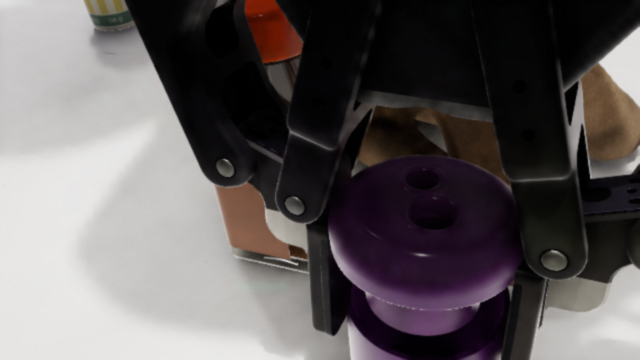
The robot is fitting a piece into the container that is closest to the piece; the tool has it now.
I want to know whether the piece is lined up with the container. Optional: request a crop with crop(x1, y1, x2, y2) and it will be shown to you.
crop(280, 60, 580, 360)
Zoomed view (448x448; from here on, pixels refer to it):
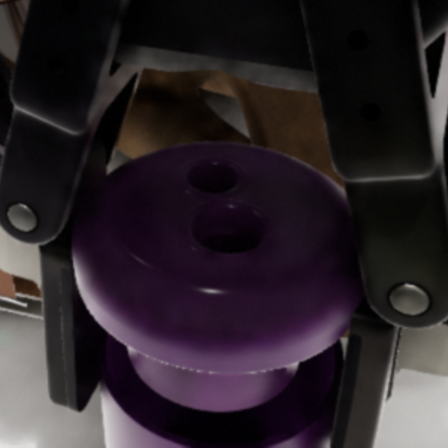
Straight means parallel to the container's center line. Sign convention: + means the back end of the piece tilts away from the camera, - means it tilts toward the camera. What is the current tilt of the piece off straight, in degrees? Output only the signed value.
+4
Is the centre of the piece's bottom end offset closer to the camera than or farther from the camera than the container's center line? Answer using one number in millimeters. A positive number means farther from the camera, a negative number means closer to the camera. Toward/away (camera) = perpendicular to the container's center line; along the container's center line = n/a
-2.6
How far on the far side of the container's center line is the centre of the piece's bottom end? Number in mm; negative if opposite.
-2.6
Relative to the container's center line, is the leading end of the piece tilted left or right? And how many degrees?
1° left
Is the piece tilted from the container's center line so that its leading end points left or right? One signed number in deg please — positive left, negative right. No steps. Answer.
+1
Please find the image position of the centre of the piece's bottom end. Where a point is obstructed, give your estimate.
(212, 344)
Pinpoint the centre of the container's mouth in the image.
(218, 346)
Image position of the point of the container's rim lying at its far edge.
(220, 266)
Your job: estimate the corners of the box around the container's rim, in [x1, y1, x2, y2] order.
[106, 266, 334, 444]
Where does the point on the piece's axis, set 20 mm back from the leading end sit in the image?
(218, 255)
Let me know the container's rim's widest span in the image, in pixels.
229
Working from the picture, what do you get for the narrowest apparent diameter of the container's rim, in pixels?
176
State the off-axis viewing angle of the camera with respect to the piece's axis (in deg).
44
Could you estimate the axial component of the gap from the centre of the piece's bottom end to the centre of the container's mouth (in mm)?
3.7
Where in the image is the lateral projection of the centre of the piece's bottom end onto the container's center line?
(218, 332)
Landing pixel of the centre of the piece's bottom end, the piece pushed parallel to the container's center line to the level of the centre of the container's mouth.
(212, 358)
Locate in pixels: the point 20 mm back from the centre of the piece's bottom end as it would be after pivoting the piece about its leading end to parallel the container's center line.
(214, 261)
